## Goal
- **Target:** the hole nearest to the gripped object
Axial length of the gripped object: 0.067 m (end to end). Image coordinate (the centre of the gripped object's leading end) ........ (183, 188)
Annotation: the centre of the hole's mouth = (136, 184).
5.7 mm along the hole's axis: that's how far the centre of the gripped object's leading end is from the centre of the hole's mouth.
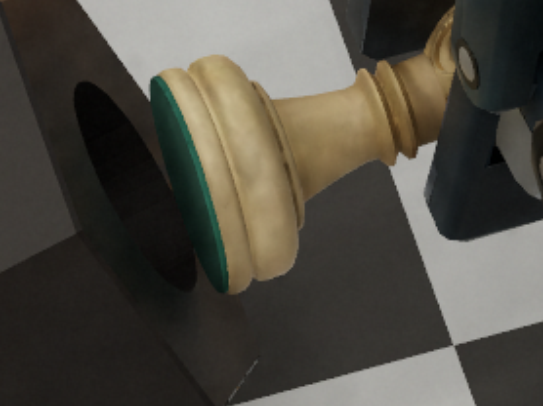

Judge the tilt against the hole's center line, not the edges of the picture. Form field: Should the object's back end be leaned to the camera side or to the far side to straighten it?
The back end should be leaned 20° to the camera side.
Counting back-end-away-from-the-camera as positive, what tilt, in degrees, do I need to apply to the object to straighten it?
-20 degrees
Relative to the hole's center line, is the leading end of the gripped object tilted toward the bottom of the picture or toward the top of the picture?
Up
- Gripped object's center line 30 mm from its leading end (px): (419, 106)
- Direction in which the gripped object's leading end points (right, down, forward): [-0.94, 0.31, -0.12]
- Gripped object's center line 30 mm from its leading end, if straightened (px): (406, 73)
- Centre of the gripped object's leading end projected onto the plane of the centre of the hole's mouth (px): (142, 209)
